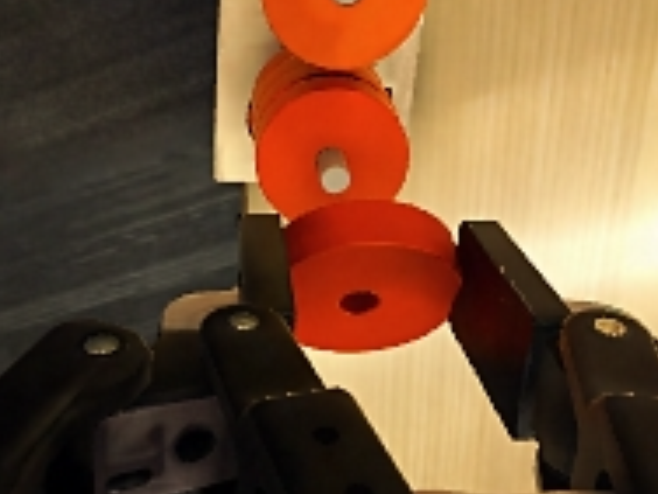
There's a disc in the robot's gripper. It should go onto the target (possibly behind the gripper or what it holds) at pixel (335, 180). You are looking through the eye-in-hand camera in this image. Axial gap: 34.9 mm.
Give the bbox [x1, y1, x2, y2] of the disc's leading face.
[262, 197, 454, 310]
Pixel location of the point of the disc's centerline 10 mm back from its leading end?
[363, 302]
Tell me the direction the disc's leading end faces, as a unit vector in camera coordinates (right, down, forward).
[-0.04, -0.76, 0.64]
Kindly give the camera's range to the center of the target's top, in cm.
20.2 cm
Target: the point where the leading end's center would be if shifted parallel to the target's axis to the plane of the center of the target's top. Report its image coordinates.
[336, 182]
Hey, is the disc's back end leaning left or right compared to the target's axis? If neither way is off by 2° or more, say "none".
Left
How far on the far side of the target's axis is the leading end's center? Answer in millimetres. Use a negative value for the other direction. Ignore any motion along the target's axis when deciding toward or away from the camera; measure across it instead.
1
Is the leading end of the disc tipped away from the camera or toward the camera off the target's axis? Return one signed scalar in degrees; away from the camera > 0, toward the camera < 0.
-24
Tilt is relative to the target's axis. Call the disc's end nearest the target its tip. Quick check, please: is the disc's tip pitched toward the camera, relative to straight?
Yes
